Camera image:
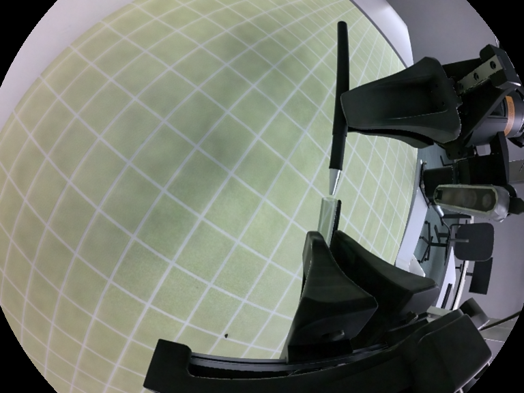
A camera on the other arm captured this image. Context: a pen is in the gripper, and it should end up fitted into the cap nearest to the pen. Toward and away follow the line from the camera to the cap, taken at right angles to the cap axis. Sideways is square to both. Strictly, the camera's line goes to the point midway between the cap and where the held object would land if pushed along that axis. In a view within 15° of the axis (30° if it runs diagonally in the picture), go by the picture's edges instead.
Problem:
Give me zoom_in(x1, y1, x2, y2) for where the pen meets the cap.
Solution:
zoom_in(290, 140, 390, 240)
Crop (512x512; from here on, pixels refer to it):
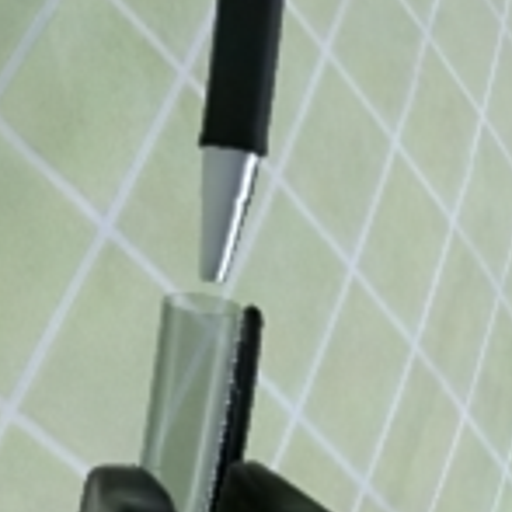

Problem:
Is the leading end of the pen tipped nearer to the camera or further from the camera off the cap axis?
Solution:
Nearer

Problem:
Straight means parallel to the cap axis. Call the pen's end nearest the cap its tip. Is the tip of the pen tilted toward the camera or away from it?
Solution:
toward

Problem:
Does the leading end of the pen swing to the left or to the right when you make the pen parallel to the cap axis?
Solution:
Right

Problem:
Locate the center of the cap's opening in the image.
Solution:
[202, 303]

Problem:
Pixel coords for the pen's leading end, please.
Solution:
[211, 281]

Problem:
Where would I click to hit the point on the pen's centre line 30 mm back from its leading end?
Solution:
[247, 32]

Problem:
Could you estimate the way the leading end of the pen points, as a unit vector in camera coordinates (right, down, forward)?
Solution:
[-0.15, 0.98, 0.10]

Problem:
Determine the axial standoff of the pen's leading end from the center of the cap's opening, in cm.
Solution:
0.24 cm

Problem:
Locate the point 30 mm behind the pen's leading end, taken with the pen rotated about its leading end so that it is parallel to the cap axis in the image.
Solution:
[238, 24]

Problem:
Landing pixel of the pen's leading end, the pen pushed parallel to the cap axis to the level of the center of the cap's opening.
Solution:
[209, 301]
